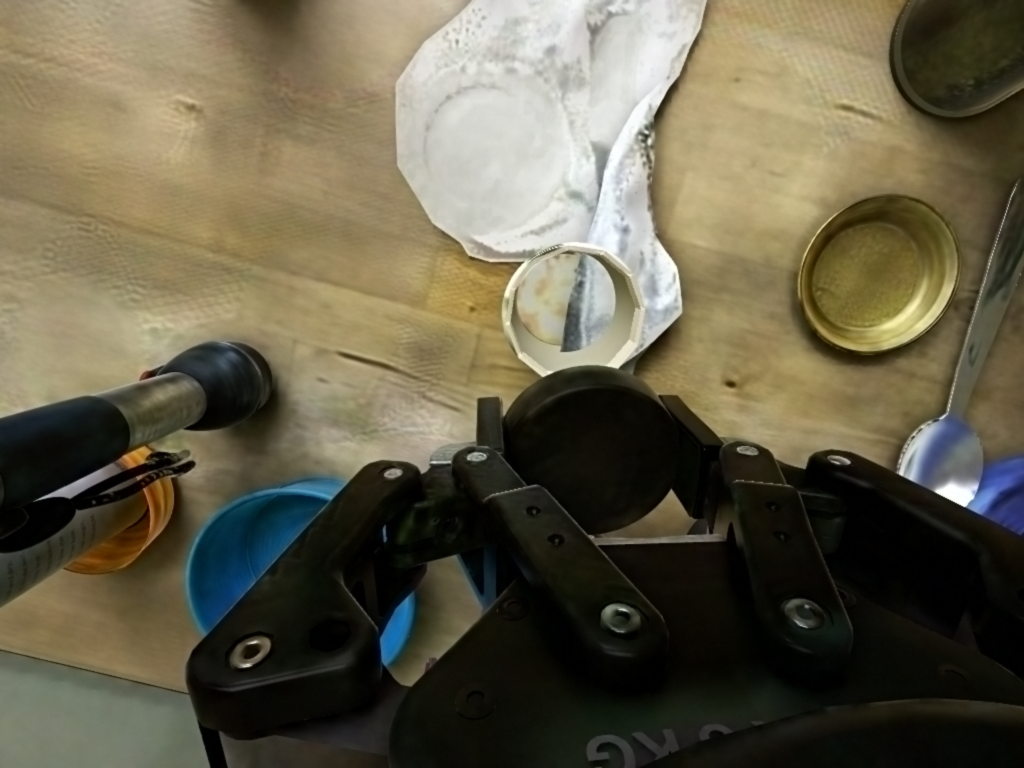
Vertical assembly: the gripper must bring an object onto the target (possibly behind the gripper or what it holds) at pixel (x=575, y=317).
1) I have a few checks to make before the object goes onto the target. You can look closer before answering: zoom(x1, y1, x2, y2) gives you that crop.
zoom(270, 100, 820, 650)
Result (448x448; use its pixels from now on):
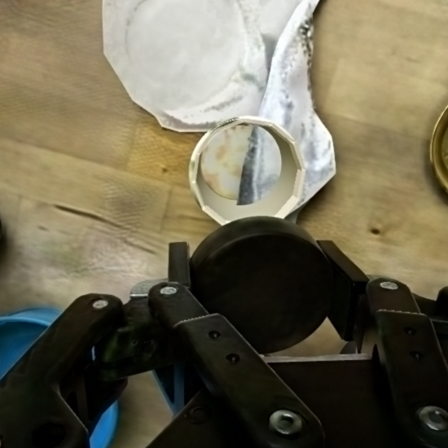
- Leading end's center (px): [255, 278]
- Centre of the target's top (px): [248, 176]
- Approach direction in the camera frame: [0.03, -0.21, 0.98]
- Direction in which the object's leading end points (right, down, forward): [-0.07, -0.44, 0.90]
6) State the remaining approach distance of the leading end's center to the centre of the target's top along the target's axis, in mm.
Hard to tell when looking along the axis: probably 13 to 31 mm. A side view would help.
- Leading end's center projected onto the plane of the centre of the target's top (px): [250, 262]
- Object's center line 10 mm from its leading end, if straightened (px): [258, 287]
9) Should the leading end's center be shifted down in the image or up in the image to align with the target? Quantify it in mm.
35 mm up
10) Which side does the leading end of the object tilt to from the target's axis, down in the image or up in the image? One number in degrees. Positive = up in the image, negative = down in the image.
14.0
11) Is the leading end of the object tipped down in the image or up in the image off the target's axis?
Up
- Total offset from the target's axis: 35 mm
